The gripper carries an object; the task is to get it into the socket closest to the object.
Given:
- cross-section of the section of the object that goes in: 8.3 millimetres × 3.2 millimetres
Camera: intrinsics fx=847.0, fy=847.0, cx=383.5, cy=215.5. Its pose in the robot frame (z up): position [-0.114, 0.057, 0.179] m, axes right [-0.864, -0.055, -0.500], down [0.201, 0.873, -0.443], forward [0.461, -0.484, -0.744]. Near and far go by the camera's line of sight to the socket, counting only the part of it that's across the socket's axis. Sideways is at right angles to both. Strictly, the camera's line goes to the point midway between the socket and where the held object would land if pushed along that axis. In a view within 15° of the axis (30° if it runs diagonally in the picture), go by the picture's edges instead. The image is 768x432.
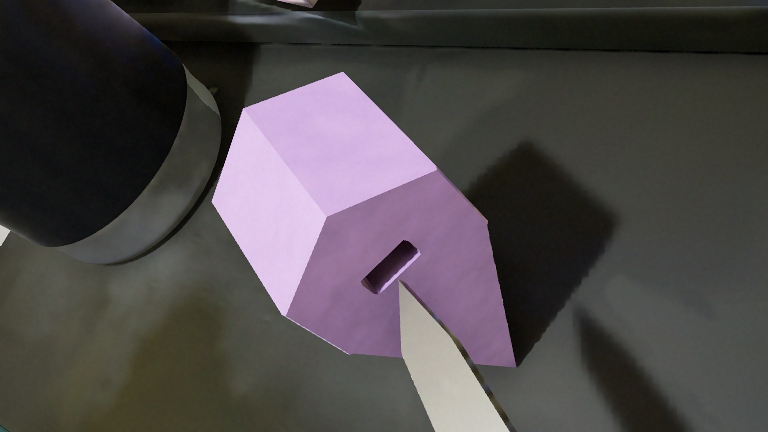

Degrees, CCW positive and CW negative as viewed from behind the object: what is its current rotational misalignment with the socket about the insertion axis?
3°
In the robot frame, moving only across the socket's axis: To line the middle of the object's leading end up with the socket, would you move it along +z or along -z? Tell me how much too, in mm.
-z, 2 mm
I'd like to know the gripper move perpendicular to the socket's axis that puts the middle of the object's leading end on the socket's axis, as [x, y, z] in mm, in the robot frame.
[0.3, 0.3, -2.5]
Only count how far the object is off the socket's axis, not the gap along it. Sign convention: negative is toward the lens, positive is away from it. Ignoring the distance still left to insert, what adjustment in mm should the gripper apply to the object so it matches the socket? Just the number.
3
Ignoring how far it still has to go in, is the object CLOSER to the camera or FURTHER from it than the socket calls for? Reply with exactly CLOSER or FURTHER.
CLOSER
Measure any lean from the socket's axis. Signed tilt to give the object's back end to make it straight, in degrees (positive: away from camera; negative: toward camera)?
-2°
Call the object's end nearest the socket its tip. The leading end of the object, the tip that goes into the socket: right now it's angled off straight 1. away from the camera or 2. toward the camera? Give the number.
2
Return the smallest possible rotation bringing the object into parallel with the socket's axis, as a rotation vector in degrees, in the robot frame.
[0, 0, 13]
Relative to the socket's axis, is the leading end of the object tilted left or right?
right
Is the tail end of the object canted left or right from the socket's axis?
left
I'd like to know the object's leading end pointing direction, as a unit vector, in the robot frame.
[0.41, -0.91, 0.00]
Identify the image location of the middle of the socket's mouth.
x=390, y=267
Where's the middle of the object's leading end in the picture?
x=402, y=280
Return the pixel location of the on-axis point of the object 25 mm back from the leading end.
x=453, y=402
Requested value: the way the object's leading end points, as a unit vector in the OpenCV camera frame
[-0.31, -0.71, 0.63]
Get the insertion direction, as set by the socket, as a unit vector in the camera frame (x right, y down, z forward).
[-0.48, -0.57, 0.66]
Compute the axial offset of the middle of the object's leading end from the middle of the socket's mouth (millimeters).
6 mm
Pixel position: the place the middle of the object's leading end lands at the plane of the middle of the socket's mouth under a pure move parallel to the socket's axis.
x=385, y=260
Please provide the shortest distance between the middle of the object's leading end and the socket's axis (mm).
3 mm
